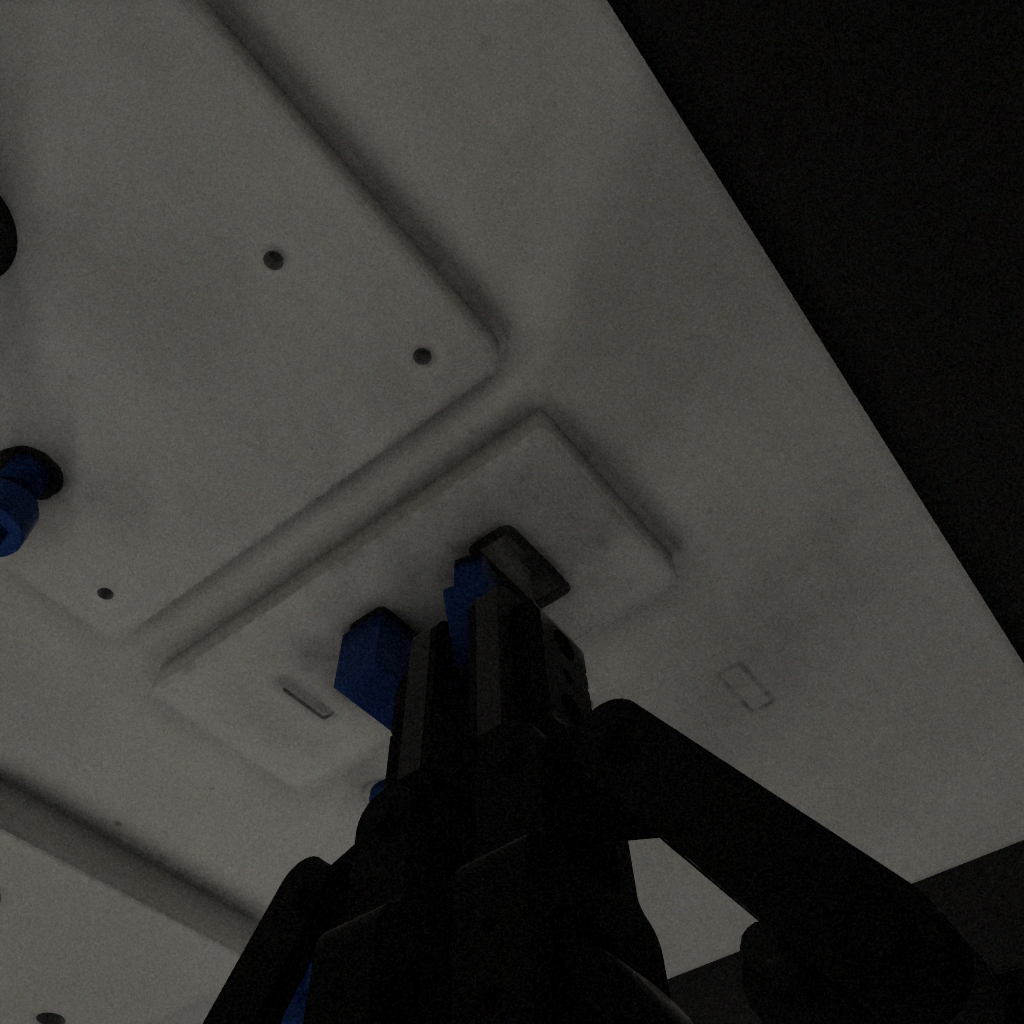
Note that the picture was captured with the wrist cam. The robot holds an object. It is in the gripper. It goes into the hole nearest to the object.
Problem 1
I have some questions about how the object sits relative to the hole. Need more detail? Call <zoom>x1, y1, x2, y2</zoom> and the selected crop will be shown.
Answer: <zoom>340, 480, 600, 740</zoom>
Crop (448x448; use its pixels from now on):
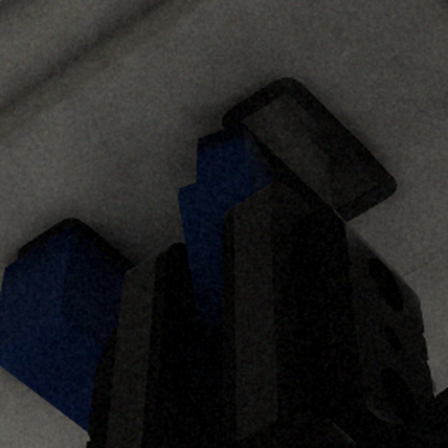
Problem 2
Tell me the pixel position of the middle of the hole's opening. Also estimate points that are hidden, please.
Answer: (311, 154)
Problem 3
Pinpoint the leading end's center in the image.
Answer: (250, 180)
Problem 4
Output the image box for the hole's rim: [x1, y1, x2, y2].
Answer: [239, 91, 381, 213]
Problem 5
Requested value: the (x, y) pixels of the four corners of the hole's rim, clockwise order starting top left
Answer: (239, 122), (287, 91), (381, 186), (333, 213)
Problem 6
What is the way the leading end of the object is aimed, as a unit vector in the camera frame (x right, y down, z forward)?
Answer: [-0.03, -0.59, 0.80]
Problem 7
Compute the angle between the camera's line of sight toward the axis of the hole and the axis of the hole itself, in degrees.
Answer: 40°
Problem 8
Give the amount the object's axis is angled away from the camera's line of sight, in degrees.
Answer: 41°
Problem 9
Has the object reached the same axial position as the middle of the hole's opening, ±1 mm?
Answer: yes
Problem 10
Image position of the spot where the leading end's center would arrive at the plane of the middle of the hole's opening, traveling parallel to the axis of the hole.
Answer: (250, 178)
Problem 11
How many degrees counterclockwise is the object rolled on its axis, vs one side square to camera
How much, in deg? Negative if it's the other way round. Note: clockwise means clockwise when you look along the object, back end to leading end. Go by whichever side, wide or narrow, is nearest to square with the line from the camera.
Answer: 24
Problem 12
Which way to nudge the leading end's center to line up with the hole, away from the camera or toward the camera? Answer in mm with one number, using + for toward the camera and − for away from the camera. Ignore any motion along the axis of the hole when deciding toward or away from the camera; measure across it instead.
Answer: 3.7
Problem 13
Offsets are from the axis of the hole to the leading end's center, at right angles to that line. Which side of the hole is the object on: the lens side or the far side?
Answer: the far side
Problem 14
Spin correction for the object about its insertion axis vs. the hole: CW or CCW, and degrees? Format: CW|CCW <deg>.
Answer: CCW 14
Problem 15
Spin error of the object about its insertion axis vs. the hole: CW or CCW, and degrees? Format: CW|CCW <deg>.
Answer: CW 14
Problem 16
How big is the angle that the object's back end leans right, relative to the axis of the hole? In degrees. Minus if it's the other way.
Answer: 0
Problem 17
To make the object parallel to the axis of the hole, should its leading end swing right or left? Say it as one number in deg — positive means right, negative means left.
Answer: 0
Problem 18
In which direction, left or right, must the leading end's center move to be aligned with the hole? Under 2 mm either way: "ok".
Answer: right
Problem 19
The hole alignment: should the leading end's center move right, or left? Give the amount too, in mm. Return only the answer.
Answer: right, 7.7 mm
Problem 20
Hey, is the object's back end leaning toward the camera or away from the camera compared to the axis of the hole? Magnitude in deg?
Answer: 0°
